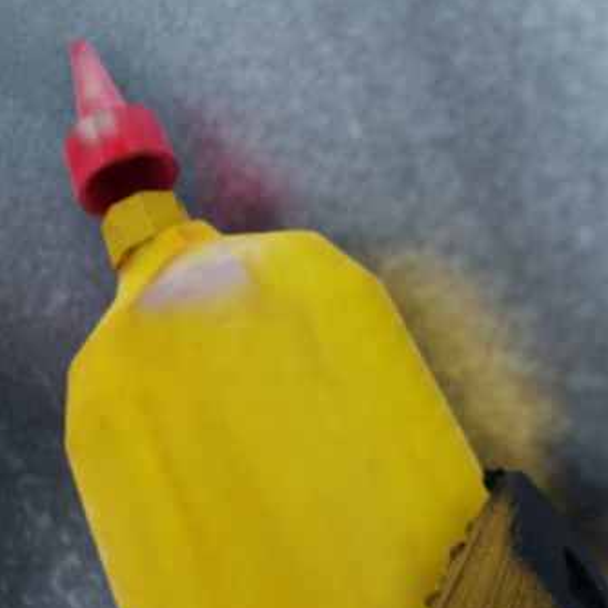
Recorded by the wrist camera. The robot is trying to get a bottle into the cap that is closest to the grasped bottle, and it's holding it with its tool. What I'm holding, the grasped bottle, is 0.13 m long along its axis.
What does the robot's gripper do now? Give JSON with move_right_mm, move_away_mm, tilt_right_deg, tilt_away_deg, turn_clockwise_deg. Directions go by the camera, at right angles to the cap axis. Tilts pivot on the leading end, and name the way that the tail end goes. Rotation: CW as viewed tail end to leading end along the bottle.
{"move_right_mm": -0.4, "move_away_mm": -2.0, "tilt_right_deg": 1, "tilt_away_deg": 1, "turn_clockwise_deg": 0}

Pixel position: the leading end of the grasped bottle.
[142, 215]

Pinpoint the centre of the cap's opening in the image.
[128, 184]

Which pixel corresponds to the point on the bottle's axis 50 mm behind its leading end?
[243, 482]

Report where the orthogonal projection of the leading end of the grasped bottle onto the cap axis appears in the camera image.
[138, 211]

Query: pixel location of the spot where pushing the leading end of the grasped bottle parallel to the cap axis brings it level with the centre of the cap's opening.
[133, 189]

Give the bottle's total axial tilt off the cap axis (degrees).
1.7°
